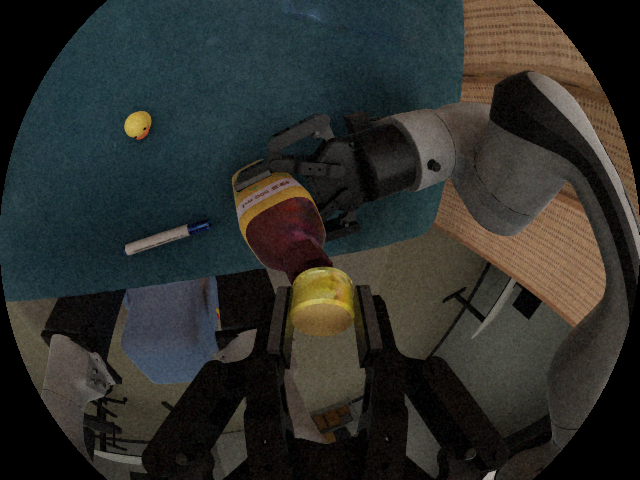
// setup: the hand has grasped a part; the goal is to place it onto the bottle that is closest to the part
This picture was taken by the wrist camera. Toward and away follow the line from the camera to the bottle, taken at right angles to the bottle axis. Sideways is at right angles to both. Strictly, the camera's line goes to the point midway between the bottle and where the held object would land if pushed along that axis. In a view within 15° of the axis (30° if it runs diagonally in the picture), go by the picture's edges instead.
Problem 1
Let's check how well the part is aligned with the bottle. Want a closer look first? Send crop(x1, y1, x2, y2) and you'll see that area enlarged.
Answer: crop(250, 230, 370, 350)
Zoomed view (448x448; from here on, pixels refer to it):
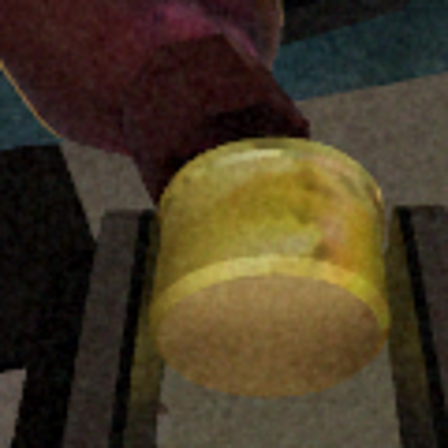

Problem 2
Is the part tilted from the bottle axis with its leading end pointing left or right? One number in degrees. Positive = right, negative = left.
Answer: 21.8

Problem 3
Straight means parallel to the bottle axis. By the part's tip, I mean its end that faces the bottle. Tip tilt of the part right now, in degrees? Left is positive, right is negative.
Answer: -21.8°
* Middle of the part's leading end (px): [271, 219]
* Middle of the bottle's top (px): [234, 168]
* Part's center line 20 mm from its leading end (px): [272, 326]
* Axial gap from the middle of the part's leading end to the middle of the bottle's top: 12.5 mm
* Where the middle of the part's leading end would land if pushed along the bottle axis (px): [239, 168]
